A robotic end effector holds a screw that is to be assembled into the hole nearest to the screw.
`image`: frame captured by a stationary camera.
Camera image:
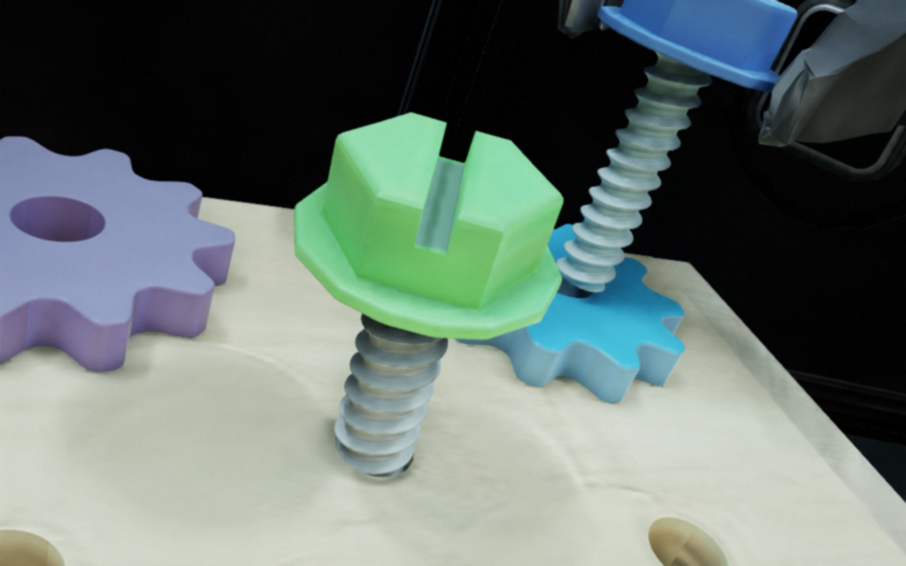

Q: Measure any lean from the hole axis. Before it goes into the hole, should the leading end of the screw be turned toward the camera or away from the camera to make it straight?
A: away
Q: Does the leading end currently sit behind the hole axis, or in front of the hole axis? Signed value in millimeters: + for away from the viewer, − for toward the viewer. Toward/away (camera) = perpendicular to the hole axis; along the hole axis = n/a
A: -0.9
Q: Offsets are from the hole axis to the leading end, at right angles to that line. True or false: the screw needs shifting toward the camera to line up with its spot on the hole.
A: False
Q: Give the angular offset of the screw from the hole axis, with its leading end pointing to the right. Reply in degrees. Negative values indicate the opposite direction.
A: 0
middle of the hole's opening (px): (563, 277)
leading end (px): (578, 278)
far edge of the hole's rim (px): (569, 264)
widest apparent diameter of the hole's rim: 67 px
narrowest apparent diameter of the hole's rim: 30 px
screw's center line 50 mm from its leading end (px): (694, 34)
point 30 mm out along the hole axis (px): (624, 143)
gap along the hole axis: 1.6 mm
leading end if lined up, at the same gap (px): (566, 271)
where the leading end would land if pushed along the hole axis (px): (575, 285)
